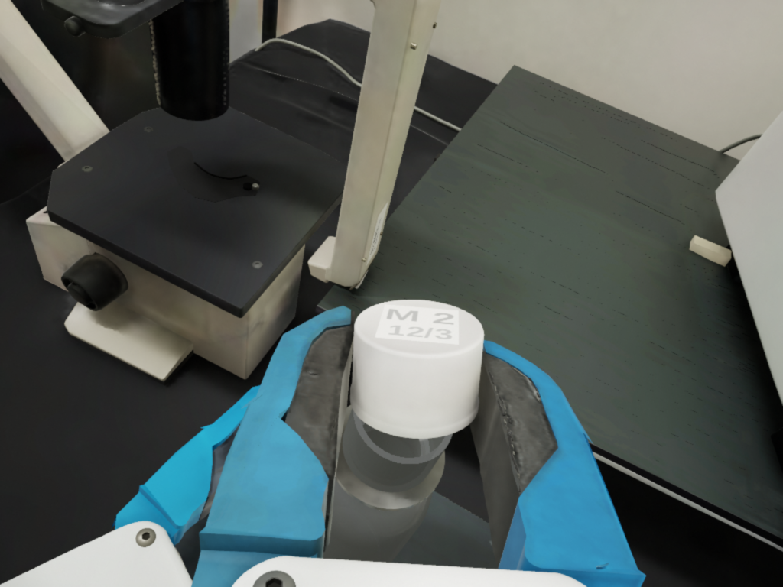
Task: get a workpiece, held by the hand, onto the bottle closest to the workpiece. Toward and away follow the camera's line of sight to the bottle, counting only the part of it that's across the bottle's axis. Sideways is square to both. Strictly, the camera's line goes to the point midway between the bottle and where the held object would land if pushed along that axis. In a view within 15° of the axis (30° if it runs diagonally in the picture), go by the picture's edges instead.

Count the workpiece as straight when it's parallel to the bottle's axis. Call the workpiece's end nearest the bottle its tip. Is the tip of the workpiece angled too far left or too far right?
Too far right
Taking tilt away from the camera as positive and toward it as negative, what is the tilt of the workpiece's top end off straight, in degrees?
+21.5°
